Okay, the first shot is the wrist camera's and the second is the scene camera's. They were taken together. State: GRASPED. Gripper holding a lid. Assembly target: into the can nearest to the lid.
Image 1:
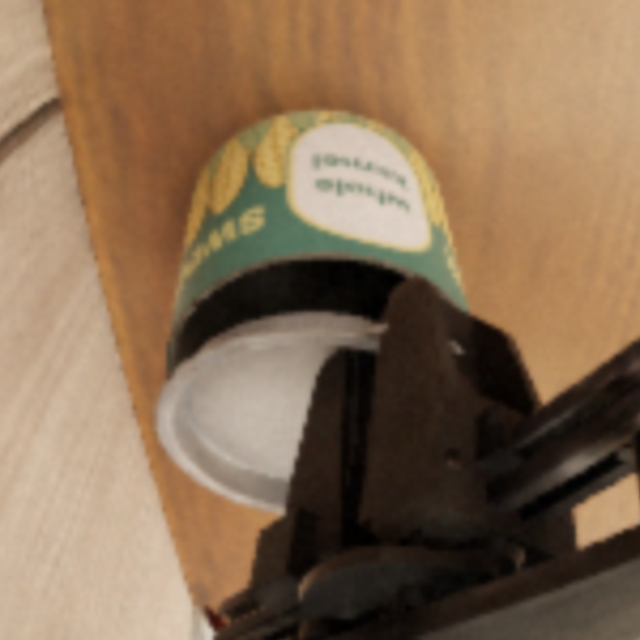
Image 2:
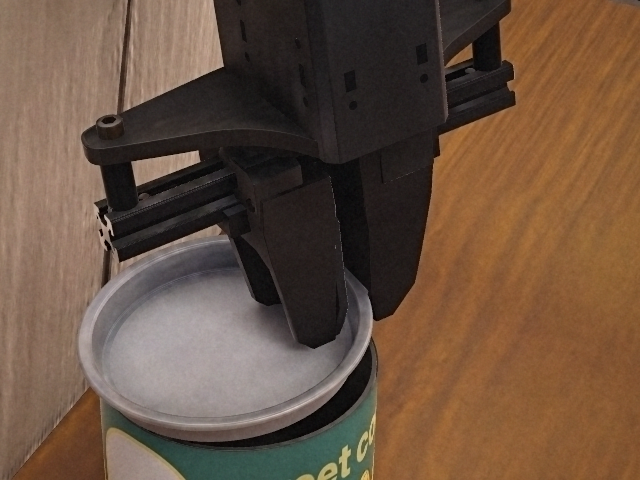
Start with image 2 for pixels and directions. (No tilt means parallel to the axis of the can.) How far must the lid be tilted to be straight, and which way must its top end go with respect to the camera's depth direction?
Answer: 1.9 degrees, top end away from the camera
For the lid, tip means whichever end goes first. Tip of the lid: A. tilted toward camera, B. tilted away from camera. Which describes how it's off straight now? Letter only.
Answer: B
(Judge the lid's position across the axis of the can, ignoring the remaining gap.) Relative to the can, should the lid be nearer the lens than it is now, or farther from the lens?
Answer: Farther
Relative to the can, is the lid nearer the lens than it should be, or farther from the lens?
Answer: Nearer
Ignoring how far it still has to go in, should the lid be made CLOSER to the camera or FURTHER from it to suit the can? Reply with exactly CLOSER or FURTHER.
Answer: FURTHER
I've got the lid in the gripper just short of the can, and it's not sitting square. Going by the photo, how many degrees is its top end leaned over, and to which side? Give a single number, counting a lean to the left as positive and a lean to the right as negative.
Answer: 5.7°
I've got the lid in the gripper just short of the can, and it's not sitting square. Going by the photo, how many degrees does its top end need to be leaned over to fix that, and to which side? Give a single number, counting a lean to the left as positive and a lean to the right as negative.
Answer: -5.7°
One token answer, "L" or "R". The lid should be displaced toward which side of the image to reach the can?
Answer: R
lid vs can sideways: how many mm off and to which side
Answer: 2.3 mm, left
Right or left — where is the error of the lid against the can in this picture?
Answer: Left
